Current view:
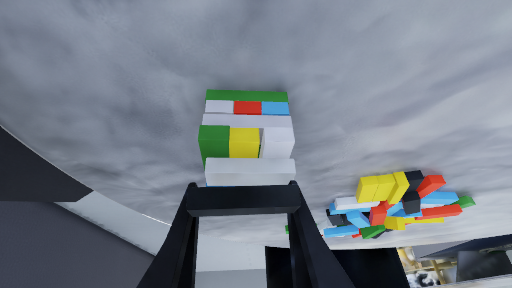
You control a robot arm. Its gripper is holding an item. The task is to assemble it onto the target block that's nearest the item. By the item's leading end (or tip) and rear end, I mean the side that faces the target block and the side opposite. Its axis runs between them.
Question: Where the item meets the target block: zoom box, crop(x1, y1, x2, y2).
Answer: crop(140, 70, 330, 260)
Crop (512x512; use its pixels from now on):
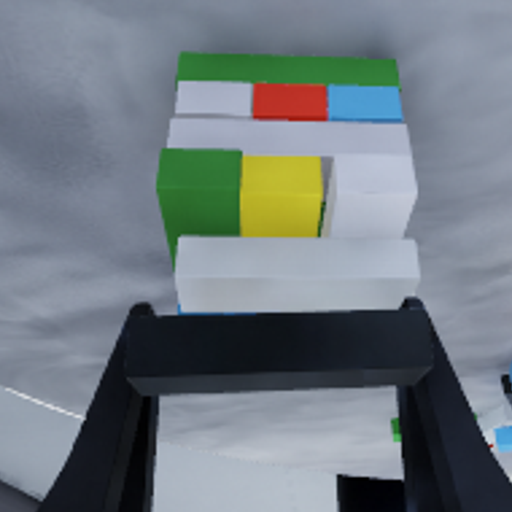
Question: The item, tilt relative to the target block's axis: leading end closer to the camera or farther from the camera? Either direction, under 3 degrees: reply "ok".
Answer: Closer
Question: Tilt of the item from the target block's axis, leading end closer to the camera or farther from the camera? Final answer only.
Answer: Closer
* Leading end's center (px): (279, 325)
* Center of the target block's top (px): (280, 216)
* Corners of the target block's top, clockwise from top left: (238, 193), (325, 194), (318, 238), (239, 237)
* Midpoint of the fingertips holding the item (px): (278, 308)
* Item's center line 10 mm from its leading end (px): (281, 380)
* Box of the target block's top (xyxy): [238, 193, 325, 238]
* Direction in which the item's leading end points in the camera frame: [-0.05, -0.88, 0.47]
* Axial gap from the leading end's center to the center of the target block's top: 24 mm
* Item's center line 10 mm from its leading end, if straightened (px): (280, 378)
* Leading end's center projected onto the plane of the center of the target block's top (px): (279, 217)
